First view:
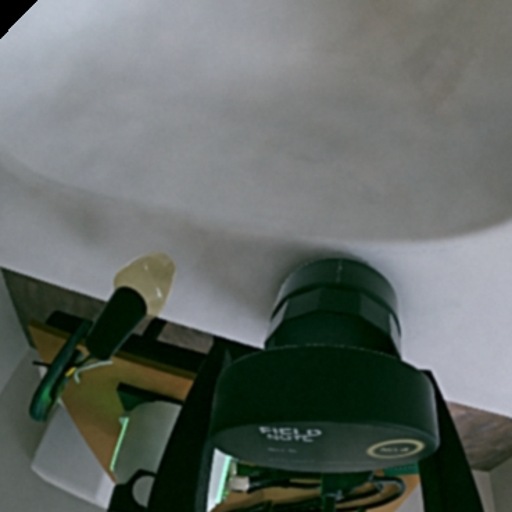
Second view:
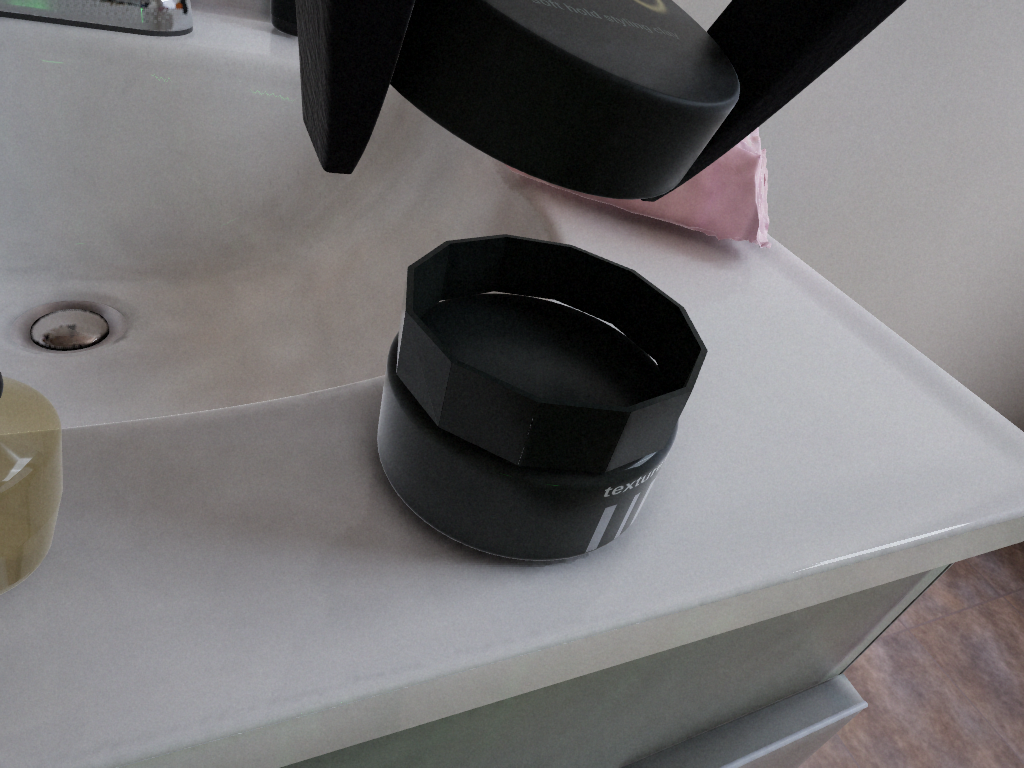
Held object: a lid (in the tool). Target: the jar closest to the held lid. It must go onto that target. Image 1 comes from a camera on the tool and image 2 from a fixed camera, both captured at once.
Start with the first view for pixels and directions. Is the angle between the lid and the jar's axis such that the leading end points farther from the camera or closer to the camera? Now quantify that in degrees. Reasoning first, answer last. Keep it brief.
If it were straight, the lid would be seen about 54° from end-on
It's seen about 68° from end-on
Its back end leans 68 - 54 = 14° farther from the camera, so its leading end points closer to the camera
So: closer, 14°
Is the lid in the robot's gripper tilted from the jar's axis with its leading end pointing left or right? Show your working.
Leading end at (324, 398)
10 mm back along its center line: (323, 426)
If it were straight, that would be at (321, 423)
The difference has a component of 2.6 px right
At about 3.08 px/mm, that's 2.6 / 3.08 = 0.8 mm
Its back end leans asin(0.8 / 10) = 5° that way, so its leading end points left
So: left
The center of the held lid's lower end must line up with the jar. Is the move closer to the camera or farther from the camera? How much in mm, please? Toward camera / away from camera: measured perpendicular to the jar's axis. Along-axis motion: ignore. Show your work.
The first view: leading end at (324, 398), jar at (331, 365)
The second view: leading end at (526, 81), jar at (557, 308)
Let g be the gap along the axis, d the offset away from the first view's camera, and s the offset to the right in the first view
s ≈ -1.0 mm
In the first view it looks 11.6 mm out along the axis: 0.75 g + 0.66 d = 11.6
In the second view it looks 41.0 mm out along the axis: 0.87 g - 0.33 d + 0.37 s = 41.0
Solving: g = 37.9 mm, d = -25.5 mm
So: farther, 25.5 mm
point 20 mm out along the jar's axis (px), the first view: (327, 399)
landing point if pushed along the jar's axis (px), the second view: (488, 250)
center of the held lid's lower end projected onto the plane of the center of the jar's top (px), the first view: (333, 324)
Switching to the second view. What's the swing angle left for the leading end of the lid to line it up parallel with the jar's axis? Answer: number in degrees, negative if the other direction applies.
-13
